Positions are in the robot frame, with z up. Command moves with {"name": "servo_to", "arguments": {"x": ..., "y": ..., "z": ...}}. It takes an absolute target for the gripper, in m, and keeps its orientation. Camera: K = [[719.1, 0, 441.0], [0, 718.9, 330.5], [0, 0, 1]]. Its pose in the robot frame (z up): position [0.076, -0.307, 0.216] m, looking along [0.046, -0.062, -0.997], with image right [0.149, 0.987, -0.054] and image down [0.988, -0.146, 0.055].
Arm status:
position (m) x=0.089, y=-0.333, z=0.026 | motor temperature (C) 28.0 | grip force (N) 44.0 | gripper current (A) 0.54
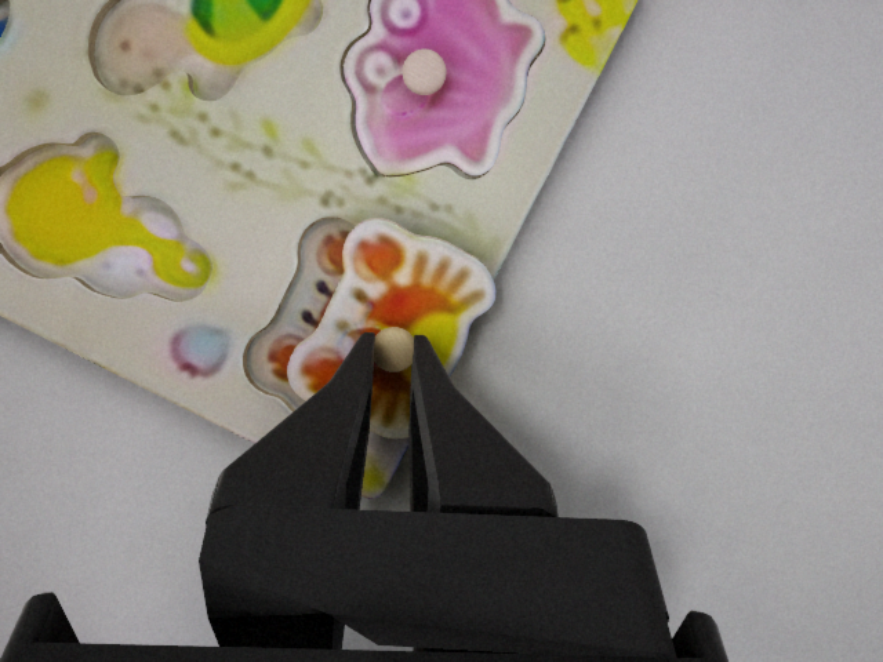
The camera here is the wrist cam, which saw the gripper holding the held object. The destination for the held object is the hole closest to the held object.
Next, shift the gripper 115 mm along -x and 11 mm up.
{"name": "servo_to", "arguments": {"x": -0.026, "y": -0.333, "z": 0.037}}
